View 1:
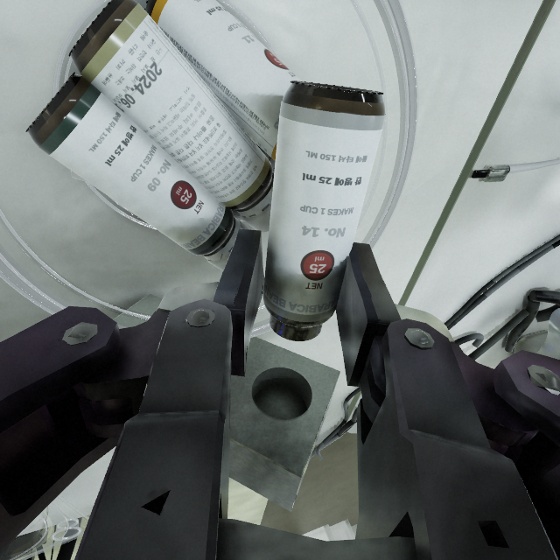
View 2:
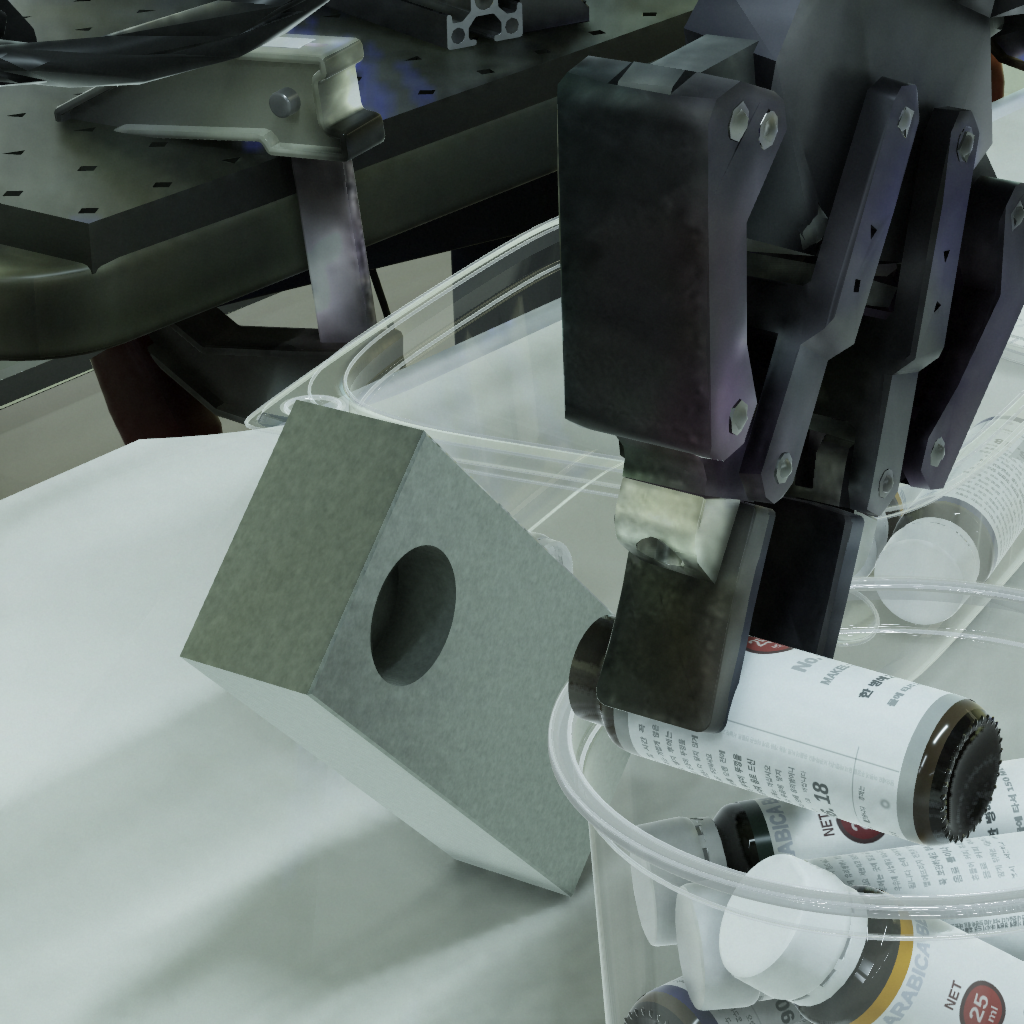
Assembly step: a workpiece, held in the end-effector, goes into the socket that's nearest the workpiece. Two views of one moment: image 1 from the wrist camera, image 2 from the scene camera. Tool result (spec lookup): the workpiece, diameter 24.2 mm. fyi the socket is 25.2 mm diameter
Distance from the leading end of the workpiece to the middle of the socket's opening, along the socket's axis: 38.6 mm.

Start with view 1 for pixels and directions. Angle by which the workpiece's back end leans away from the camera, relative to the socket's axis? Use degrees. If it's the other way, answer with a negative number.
1
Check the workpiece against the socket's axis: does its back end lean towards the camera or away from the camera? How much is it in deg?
Away, 1°
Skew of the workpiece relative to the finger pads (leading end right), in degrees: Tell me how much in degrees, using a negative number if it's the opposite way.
-1
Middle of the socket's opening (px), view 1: x=282, y=391
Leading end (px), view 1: x=295, y=322
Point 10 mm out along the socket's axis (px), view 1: x=284, y=375
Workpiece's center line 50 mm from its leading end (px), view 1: x=321, y=176
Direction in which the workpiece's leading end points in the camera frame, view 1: [-0.10, 0.83, 0.55]
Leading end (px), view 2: x=598, y=667
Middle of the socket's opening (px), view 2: x=413, y=615
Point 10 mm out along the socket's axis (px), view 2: x=460, y=628
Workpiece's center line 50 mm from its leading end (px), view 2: x=860, y=746
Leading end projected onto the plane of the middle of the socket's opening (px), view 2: x=412, y=615
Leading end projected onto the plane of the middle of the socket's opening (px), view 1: x=283, y=391
